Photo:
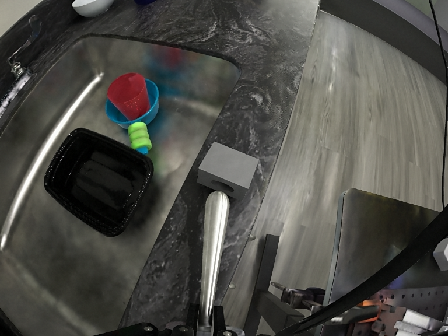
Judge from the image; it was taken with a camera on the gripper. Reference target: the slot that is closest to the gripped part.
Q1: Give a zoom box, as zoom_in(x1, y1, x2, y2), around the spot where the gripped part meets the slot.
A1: zoom_in(150, 170, 260, 280)
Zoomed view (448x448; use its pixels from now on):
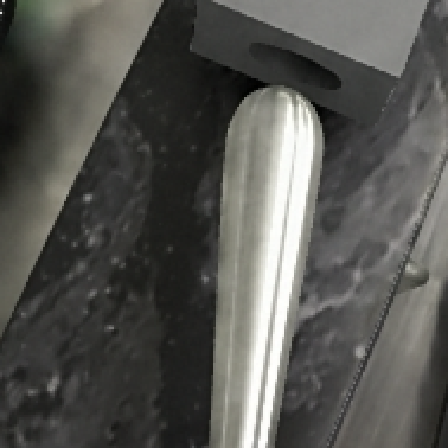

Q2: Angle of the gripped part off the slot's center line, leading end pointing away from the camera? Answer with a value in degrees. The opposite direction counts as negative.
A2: -5.2

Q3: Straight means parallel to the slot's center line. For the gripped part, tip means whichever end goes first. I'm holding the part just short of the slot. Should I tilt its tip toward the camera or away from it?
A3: Away from the camera.

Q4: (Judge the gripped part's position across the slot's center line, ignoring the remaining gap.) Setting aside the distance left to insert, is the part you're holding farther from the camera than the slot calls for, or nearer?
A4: Nearer

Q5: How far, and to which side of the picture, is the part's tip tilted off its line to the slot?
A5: 16.9° to the left

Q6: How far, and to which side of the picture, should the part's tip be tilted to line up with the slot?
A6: 16.9° to the right

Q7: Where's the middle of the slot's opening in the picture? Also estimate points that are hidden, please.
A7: (294, 66)

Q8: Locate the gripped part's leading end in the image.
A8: (281, 86)

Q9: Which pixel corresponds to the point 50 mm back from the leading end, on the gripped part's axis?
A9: (256, 316)

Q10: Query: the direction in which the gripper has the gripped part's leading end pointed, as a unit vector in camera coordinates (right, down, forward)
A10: [0.09, -0.85, 0.52]

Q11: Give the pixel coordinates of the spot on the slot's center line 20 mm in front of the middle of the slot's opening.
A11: (261, 139)

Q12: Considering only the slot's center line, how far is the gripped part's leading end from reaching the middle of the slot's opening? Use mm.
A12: 8 mm

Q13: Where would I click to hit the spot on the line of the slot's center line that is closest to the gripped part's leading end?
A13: (282, 92)

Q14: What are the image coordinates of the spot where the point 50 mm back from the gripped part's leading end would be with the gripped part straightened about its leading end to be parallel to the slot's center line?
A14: (185, 290)
